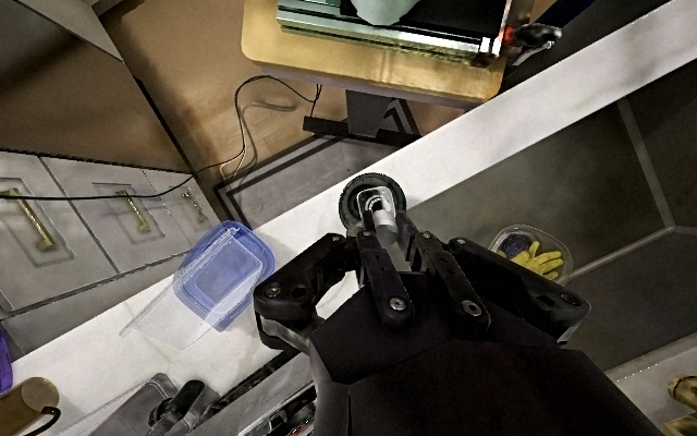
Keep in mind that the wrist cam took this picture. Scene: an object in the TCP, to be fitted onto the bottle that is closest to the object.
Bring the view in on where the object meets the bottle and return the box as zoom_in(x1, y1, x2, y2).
zoom_in(320, 170, 430, 280)
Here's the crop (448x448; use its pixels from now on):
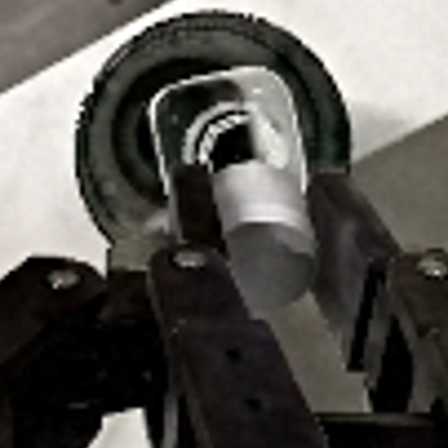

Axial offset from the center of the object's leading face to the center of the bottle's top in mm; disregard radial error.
Unclear from nearly end-on: probably 10 to 30 mm. A side view would settle it.
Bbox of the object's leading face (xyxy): [190, 160, 304, 250]
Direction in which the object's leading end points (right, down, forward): [0.00, -0.60, 0.80]
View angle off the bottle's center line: 8°
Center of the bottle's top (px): (242, 157)

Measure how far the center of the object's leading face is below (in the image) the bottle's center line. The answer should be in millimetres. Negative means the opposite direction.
+9.2

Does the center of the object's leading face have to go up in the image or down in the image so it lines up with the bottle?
Up
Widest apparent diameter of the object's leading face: 115 px
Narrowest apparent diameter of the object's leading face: 89 px

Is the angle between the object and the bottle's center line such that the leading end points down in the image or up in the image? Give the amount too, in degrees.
Up, 30°

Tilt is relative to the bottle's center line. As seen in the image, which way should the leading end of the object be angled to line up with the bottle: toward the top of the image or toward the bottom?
bottom
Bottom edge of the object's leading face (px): (242, 250)
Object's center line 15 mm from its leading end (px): (257, 256)
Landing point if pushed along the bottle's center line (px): (237, 198)
